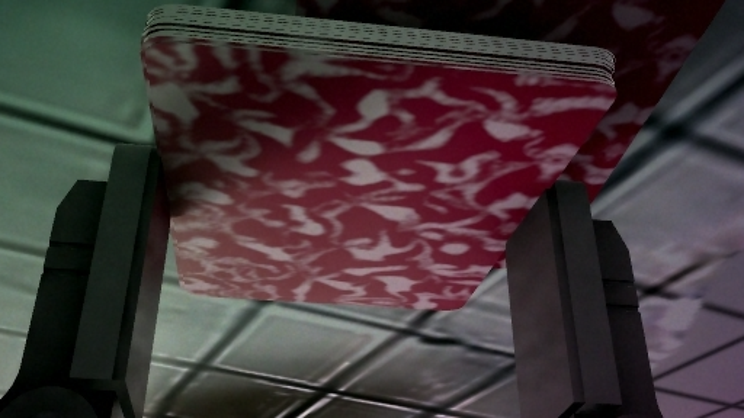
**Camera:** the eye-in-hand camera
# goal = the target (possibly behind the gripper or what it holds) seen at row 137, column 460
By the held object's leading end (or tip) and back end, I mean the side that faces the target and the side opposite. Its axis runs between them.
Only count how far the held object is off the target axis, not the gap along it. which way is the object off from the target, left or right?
left
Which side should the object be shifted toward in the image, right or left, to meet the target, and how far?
Right, 18.8 mm
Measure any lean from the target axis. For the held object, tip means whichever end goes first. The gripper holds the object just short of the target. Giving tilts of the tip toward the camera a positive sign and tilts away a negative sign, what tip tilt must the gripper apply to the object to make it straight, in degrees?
-6.6°
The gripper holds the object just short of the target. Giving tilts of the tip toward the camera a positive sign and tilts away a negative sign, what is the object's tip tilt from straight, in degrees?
+6.6°
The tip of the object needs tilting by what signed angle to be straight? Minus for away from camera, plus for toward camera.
-6.6°
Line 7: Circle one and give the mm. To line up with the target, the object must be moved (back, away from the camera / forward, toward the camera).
Forward, toward the camera, 2.6 mm
